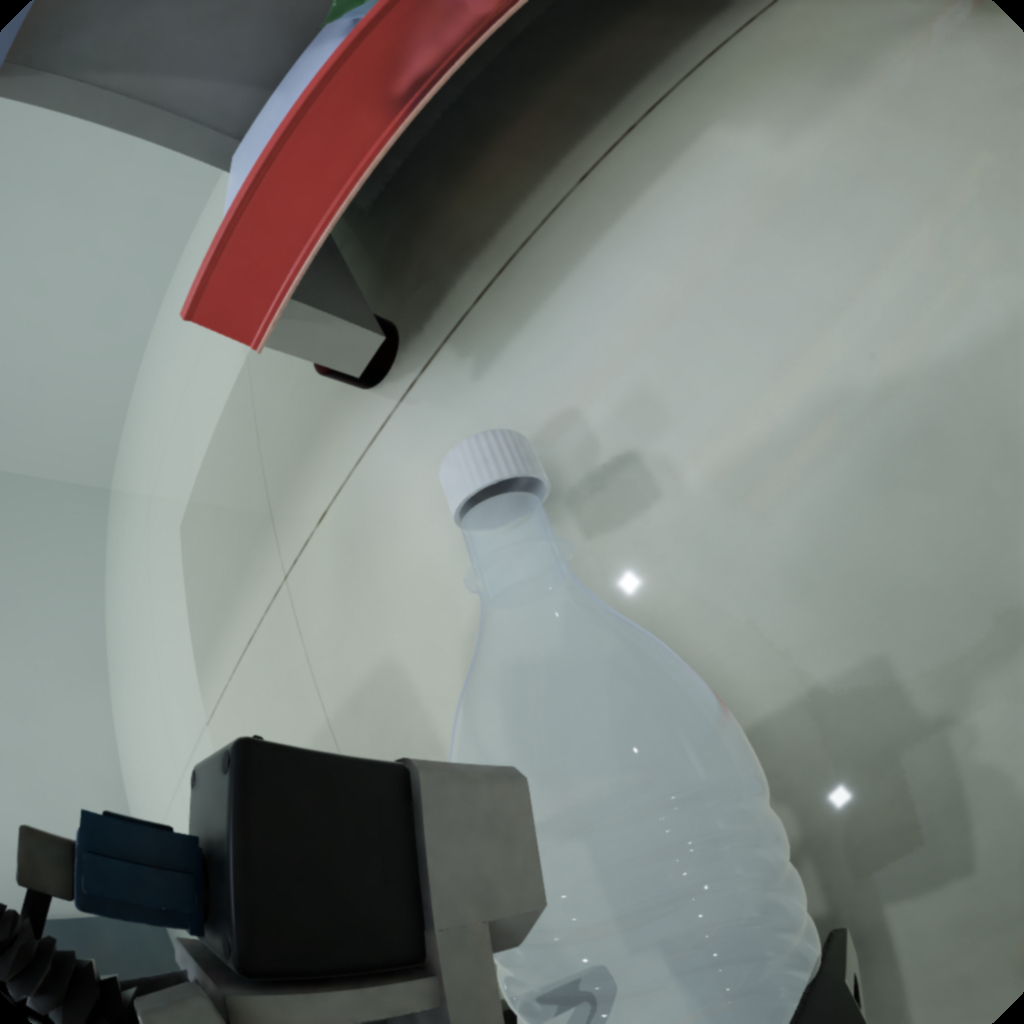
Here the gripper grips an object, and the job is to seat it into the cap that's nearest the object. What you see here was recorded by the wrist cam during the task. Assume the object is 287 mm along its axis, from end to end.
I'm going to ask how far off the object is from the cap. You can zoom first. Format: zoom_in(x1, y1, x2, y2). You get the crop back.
zoom_in(320, 340, 810, 830)
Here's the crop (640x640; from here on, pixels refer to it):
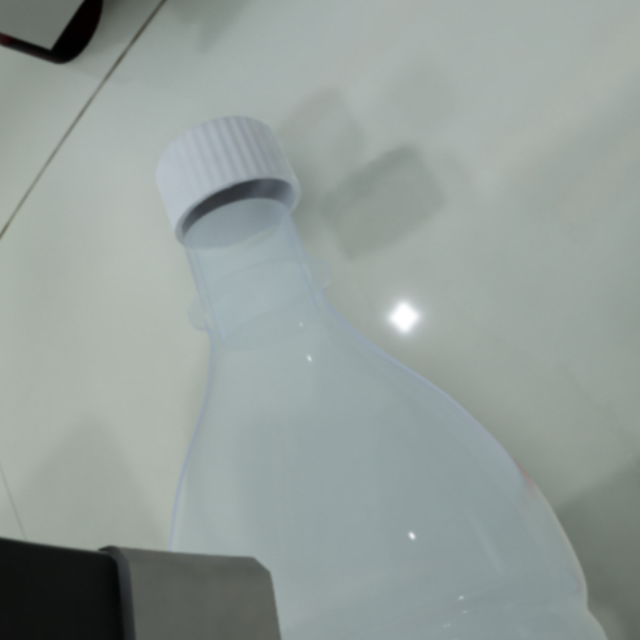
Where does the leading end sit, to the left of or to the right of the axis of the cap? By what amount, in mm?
left, 1.8 mm
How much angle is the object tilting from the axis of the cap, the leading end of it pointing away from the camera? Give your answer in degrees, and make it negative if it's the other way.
3
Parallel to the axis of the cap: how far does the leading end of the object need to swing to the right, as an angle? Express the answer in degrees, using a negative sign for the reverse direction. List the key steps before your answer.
Leading end at (237, 230)
50 mm back along its center line: (311, 440)
If it were straight, that would be at (321, 438)
The difference has a component of 10.5 px to the left
At about 5.01 px/mm, that's 10.5 / 5.01 = 2.1 mm
Its back end leans asin(2.1 / 50) = 2° that way, so its leading end points to the right
So: -2
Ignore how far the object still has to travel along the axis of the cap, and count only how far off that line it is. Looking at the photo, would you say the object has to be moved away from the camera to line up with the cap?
No
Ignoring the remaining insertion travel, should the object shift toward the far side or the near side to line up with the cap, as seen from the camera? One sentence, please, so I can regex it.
It should shift toward the near side.
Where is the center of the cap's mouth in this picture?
(239, 214)
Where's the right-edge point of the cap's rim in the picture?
(295, 191)
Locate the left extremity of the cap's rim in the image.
(182, 237)
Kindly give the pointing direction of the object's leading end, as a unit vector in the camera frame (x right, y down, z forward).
[-0.30, -0.83, 0.48]
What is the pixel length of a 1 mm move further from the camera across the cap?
2.0
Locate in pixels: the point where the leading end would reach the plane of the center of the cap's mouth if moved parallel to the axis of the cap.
(234, 223)
